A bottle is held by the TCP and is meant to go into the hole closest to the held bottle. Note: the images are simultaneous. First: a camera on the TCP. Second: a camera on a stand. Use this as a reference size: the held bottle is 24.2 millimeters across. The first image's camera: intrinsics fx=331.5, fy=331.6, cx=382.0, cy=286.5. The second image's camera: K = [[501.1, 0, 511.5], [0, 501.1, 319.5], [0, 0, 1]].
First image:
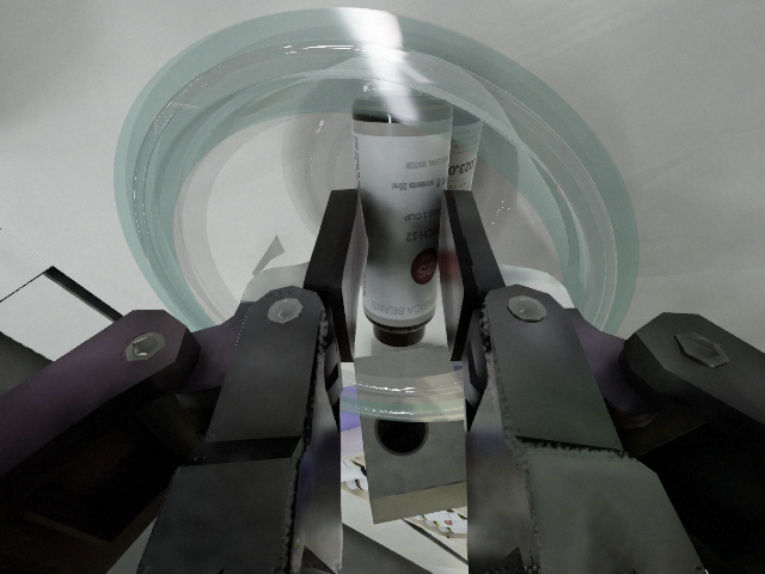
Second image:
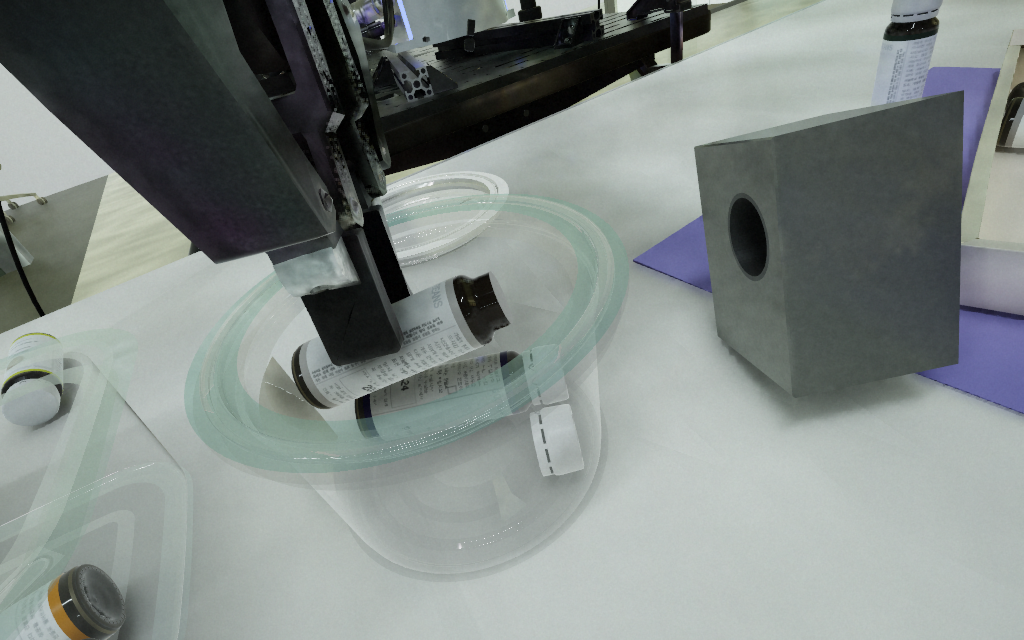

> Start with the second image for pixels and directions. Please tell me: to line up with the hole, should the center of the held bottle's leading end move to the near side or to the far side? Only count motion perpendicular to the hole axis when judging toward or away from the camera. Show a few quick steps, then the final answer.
The second image: leading end at (501, 297), hole at (747, 237)
The first image: leading end at (399, 329), hole at (401, 427)
Let g be the gap along the axis, d the offset away from the second image's camera, and s the offset downward in the second image
s ≈ 0.8 mm
In the second image it looks 72.2 mm out along the axis: 0.92 g + 0.39 d = 72.2
In the first image it looks -2.2 mm across the axis (right is positive): 0.89 d - 0.46 s = -2.2
Solving: g = 79.4 mm, d = -2.1 mm
Final answer: far side

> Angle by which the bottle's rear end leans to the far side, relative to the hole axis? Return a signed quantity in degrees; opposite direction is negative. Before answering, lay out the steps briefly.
If it were straight, the bottle would be seen about 94° from end-on
It's seen about 98° from end-on
Its rear end leans 98 - 94 = 4° to the far side, so its leading end points to the near side
Final answer: +4

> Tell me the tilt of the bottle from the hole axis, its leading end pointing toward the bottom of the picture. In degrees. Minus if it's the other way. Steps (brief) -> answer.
Leading end at (501, 297)
50 mm back along its center line: (364, 355)
If it were straight, that would be at (351, 332)
The difference has a component of 26.3 px toward the bottom of the picture
At about 3.04 px/mm, that's 26.3 / 3.04 = 8.7 mm
Its rear end leans asin(8.7 / 50) = 10° that way, so its leading end points toward the top of the picture
Final answer: -10
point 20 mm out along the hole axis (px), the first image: (402, 409)
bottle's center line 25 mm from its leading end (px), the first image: (399, 266)
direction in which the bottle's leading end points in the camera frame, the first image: [0.02, 0.84, 0.54]
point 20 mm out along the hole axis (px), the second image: (683, 252)
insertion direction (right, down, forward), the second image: [0.97, -0.22, -0.06]
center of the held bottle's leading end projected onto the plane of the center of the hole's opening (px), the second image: (750, 239)
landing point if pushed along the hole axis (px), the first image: (397, 427)
